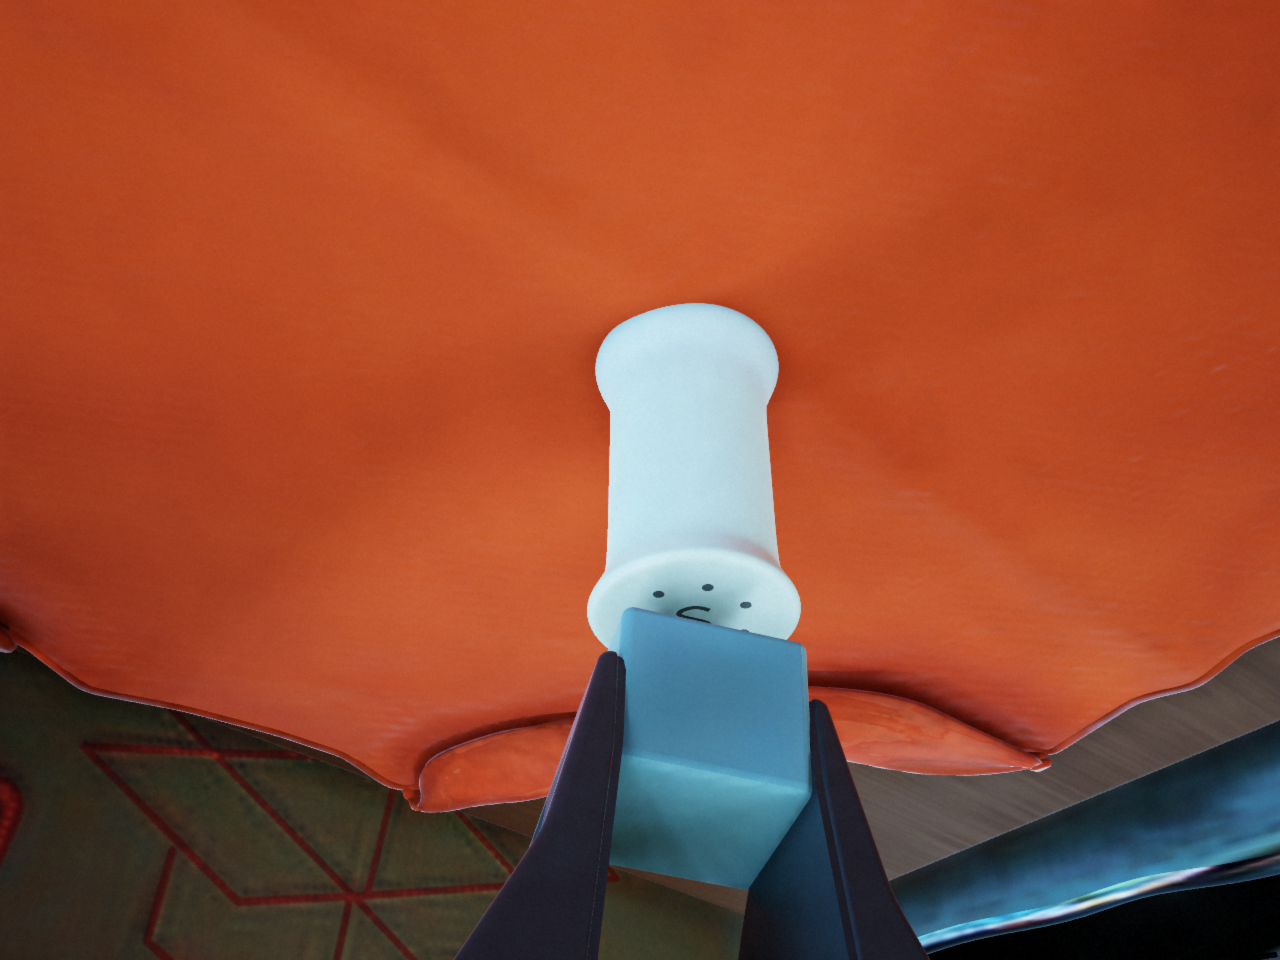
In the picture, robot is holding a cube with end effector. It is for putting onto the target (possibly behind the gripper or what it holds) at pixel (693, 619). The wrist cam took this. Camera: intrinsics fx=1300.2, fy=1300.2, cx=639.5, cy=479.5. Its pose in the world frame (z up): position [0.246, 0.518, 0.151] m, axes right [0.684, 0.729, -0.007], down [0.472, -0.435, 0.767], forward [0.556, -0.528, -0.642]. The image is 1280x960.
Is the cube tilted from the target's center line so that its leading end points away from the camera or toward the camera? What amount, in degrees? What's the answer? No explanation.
7° away

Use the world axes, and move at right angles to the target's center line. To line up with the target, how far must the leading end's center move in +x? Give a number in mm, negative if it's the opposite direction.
2

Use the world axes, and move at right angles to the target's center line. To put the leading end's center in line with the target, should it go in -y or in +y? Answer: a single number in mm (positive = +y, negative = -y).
-1

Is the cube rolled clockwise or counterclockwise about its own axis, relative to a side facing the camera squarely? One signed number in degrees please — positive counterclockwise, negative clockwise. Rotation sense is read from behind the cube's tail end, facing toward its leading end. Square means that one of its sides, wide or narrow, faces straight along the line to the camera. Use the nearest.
-15

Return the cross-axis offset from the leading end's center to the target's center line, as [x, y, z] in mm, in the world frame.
[1.9, -1.0, 0.0]

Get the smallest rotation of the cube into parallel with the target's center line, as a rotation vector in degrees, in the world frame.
[3, 7, 0]

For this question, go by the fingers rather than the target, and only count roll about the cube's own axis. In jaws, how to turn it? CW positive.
+2°

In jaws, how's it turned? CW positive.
-2°

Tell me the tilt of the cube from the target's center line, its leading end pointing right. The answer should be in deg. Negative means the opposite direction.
2

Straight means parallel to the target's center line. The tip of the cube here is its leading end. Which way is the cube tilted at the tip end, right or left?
Right

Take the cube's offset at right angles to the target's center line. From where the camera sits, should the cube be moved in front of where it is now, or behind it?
behind

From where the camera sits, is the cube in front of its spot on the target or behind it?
in front

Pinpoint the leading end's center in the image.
[691, 676]

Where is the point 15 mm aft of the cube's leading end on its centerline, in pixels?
[688, 773]

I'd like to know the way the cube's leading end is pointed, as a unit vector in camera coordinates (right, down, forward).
[0.05, -0.68, 0.73]

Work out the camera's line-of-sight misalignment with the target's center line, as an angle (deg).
56

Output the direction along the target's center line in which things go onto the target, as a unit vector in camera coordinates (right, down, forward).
[0.01, -0.77, 0.64]

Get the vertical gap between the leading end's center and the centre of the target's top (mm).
10

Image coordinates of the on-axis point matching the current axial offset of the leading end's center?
[695, 684]

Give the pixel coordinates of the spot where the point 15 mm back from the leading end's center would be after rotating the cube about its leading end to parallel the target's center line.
[694, 781]

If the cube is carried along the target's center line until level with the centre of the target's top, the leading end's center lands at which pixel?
[690, 611]
